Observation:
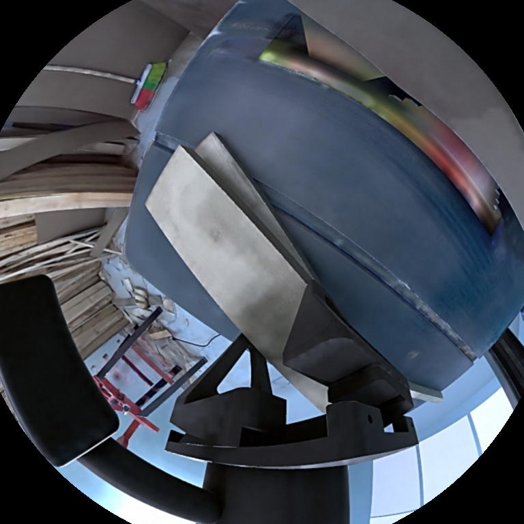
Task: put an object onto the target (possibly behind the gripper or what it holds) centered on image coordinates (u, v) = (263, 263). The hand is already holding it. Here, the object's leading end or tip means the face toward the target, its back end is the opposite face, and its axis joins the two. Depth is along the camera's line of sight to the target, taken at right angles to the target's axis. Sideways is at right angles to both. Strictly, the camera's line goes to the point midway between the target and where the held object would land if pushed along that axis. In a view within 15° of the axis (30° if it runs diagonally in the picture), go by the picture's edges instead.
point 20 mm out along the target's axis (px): (257, 272)
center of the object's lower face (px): (265, 287)
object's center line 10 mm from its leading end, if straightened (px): (261, 294)
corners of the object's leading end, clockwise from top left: (192, 148), (389, 374), (328, 402), (157, 203)
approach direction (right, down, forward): [0.25, -0.36, 0.90]
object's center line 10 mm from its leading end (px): (259, 292)

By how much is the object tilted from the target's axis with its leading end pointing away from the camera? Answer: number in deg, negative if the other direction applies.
4

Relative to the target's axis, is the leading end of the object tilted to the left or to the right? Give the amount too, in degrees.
10 degrees right
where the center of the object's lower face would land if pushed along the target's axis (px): (274, 267)
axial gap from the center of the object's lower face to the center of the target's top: 36.8 mm

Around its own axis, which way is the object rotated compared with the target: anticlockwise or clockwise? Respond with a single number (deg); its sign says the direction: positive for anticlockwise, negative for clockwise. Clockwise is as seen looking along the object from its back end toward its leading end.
12

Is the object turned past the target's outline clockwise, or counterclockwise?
counterclockwise
